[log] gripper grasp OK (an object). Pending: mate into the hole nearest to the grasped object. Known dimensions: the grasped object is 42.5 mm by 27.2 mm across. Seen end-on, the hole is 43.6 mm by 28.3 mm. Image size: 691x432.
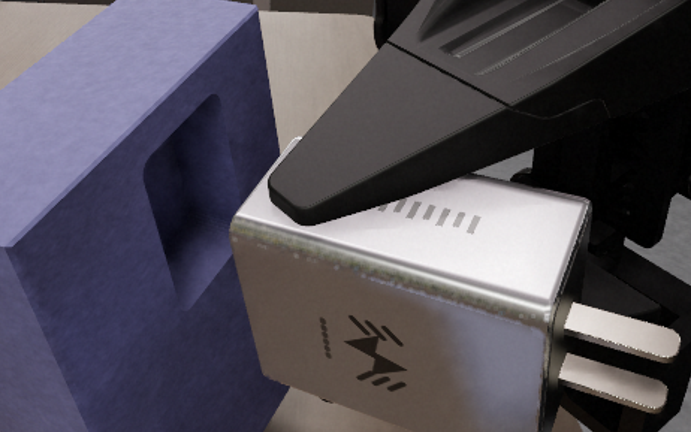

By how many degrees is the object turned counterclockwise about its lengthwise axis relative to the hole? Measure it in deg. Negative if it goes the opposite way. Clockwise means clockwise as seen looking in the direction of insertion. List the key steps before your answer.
Across its leading end, its midline runs from (244, 311) to (312, 211)
Matched to the hole, that would run from (243, 310) to (312, 212)
So it's rolled about 1° counterclockwise
Answer: 1
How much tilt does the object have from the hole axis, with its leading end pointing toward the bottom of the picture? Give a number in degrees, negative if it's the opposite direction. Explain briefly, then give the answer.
Leading end at (280, 258)
50 mm back along its center line: (552, 339)
If it were straight, that would be at (551, 343)
The difference has a component of 4.2 px toward the top of the picture
At about 6.28 px/mm, that's 4.2 / 6.28 = 0.7 mm
Its rear end leans asin(0.7 / 50) = 1° that way, so its leading end points toward the bottom of the picture
Answer: 1
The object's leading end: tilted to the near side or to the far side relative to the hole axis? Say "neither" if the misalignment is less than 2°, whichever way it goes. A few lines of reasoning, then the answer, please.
If it were straight, the object would be seen about 66° from end-on
It's seen about 65° from end-on
Its rear end leans 66 - 65 = 1° to the near side, so its leading end points to the far side
Answer: neither
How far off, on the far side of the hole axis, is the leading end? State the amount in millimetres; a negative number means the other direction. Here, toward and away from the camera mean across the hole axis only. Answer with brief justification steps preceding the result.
Leading end at (280, 258), hole at (200, 204)
Gap along the axis ≈ 27.7 mm
Pushed straight in, it lands at (160, 221)
Its miss has a component of 32.3 px to the near side
Scale that way ≈ 2.52 px/mm
Offset = 32.3 / 2.52 = 12.8 mm
Answer: -12.8
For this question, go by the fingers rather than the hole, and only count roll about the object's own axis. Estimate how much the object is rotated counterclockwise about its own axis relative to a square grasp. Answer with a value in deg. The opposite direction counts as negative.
1
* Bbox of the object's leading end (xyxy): [222, 127, 323, 383]
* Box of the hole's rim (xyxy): [139, 86, 247, 317]
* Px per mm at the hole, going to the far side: 2.4
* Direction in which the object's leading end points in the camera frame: [-0.87, -0.20, 0.45]
